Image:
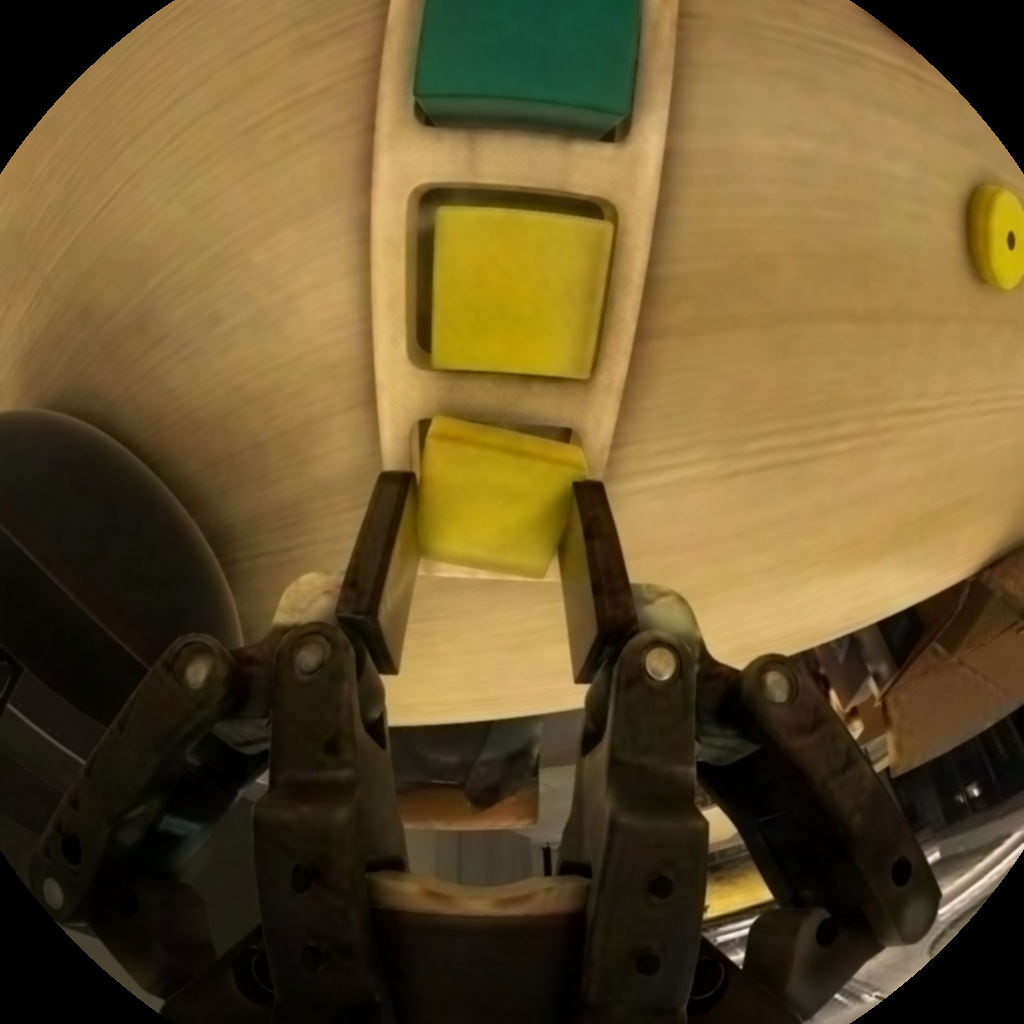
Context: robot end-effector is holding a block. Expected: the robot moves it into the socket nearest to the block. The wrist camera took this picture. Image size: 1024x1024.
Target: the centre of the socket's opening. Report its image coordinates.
(491, 493)

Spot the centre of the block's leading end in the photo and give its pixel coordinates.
(493, 489)

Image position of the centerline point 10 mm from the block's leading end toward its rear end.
(491, 515)

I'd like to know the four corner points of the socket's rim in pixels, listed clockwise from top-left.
(408, 418), (584, 428), (558, 554), (416, 547)

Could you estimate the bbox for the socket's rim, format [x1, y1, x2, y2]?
[408, 418, 584, 554]

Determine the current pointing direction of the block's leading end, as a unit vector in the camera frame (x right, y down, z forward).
[-0.01, -0.60, 0.80]

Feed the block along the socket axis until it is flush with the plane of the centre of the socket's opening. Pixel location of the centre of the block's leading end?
(493, 477)

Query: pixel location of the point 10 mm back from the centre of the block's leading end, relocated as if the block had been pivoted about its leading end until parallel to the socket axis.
(492, 516)

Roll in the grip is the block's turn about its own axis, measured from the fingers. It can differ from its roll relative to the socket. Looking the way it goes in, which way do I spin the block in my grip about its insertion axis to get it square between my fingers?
Counterclockwise

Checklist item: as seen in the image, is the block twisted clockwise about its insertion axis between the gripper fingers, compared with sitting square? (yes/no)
Yes

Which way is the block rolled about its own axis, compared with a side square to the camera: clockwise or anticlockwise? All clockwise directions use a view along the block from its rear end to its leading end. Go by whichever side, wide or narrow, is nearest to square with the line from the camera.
clockwise

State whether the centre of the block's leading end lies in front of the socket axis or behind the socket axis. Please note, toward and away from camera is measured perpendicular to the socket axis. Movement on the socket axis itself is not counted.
in front

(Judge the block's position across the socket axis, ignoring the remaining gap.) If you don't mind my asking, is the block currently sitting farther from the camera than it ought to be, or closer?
closer

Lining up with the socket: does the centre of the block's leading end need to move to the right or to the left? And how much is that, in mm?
0 mm

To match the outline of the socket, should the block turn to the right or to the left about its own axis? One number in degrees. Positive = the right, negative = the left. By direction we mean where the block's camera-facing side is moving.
-9

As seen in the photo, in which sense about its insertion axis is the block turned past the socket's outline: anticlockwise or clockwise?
clockwise
